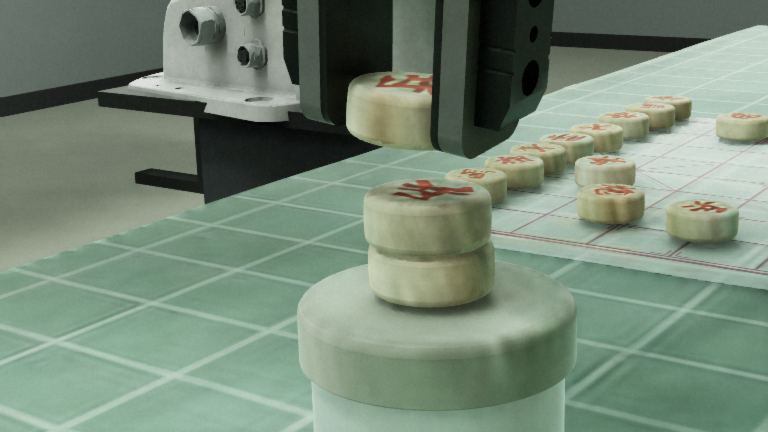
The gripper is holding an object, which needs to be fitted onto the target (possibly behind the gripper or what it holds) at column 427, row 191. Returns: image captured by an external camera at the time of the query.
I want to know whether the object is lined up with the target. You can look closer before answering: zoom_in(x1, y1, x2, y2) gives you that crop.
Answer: zoom_in(260, 0, 580, 320)
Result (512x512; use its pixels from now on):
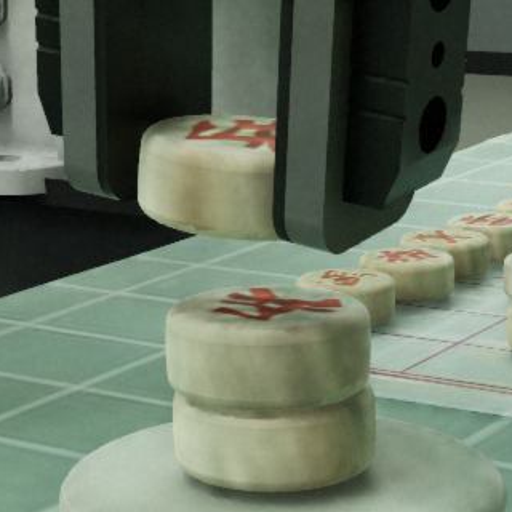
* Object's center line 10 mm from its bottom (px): [246, 134]
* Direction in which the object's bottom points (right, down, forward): [-0.07, 0.94, 0.32]
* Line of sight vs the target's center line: 76°
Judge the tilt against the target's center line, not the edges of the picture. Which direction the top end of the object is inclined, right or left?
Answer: It is inclined to the right.
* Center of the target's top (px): [267, 306]
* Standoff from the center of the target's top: 11.3 mm
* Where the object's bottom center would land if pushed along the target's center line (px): [242, 306]
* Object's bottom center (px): [240, 215]
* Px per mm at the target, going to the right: 8.2
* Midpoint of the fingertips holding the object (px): [240, 146]
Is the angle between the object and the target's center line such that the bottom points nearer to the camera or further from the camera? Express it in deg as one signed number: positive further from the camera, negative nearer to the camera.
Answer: 4
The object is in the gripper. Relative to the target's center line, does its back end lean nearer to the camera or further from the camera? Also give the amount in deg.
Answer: 4° nearer
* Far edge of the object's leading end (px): [240, 190]
